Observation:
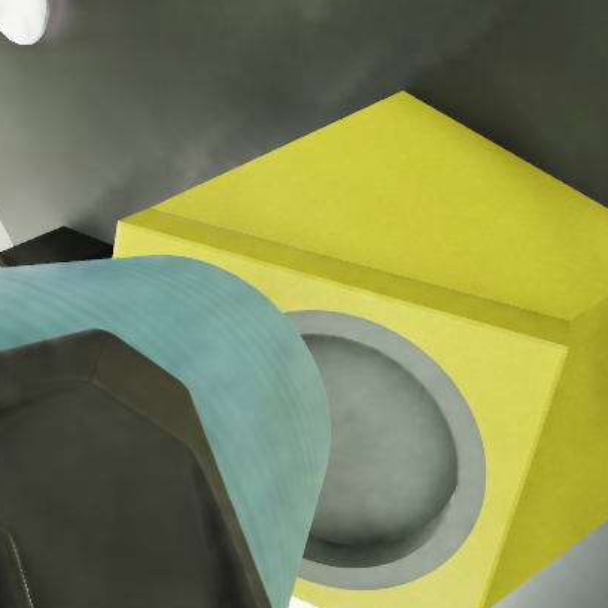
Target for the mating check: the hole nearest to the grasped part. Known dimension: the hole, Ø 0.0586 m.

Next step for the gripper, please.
Shift the grasped part 13.7 mm right and 32.0 mm down in the image. Then guide it straight in.
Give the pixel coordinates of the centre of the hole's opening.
(325, 453)
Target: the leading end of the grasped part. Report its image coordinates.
(177, 406)
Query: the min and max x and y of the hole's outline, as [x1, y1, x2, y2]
[209, 334, 458, 568]
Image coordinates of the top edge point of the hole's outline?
(333, 335)
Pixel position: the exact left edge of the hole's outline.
(208, 427)
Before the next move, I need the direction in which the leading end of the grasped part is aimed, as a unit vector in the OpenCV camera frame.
[0.48, -0.18, 0.86]
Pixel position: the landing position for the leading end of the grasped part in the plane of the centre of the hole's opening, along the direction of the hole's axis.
(275, 315)
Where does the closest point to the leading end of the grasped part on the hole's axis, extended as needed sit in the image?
(245, 588)
